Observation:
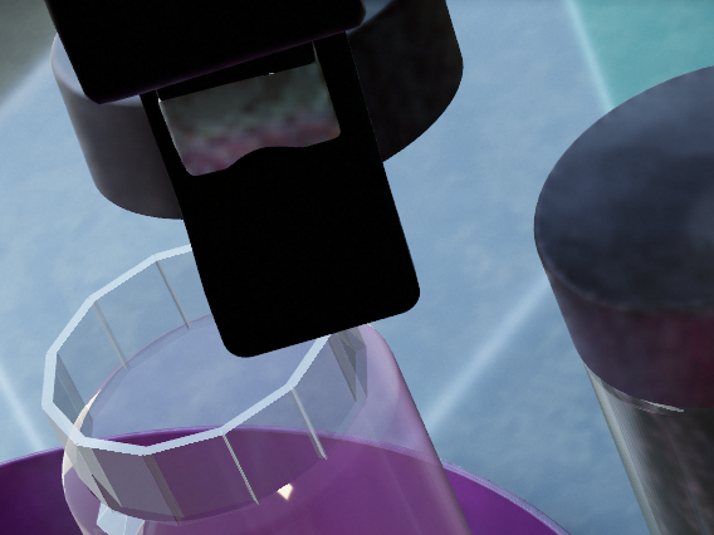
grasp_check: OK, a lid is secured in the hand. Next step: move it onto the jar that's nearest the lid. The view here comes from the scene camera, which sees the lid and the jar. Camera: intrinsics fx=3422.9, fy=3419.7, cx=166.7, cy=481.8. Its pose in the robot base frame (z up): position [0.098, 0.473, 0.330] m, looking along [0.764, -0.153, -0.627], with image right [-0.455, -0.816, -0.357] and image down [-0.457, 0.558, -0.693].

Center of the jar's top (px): (188, 340)
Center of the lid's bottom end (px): (275, 115)
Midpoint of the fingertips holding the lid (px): (316, 230)
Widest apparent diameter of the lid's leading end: 389 px
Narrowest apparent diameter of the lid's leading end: 170 px
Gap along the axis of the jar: 24.9 mm
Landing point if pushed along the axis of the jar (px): (348, 280)

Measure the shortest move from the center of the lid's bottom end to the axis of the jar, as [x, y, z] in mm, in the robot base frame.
[7.5, 18.4, 0.0]

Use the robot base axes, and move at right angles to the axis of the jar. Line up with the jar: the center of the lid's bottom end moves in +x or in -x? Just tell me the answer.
+x

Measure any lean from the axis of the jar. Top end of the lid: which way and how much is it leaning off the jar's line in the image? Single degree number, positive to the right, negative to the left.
5°

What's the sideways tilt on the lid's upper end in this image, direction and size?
Right, 5°

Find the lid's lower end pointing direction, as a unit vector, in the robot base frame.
[-0.11, 0.12, -0.99]

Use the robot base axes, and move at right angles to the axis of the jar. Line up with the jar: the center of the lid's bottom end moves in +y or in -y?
+y

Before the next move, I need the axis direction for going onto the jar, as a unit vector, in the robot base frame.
[0.00, 0.00, -1.00]

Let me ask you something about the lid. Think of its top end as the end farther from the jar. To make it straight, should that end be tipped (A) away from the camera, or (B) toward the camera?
B

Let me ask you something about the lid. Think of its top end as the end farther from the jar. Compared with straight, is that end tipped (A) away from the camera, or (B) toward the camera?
A
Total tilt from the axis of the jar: 9 degrees
